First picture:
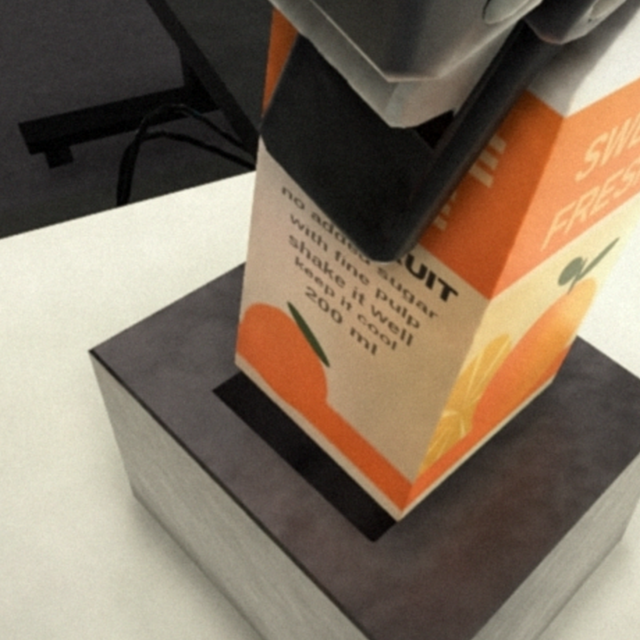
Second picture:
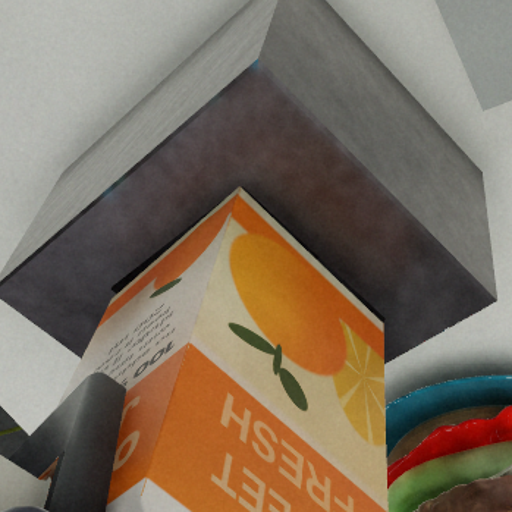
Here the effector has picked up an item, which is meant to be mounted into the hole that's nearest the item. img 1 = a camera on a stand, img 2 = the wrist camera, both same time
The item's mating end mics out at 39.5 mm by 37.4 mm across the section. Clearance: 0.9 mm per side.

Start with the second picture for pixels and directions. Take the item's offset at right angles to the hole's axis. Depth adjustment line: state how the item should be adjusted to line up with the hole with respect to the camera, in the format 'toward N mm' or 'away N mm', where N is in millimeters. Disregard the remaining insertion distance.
away 3.1 mm
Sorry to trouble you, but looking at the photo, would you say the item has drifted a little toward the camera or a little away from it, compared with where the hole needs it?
toward
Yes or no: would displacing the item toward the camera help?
No
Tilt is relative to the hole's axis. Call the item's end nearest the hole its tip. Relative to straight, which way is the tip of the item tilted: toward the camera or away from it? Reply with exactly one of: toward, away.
away
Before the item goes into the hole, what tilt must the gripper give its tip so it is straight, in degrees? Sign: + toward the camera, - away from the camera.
+8°
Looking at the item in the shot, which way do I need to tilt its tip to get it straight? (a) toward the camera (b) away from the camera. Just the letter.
a
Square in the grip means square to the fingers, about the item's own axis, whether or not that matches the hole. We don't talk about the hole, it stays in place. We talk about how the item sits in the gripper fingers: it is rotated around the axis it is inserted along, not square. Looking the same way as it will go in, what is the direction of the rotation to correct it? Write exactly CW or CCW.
CCW
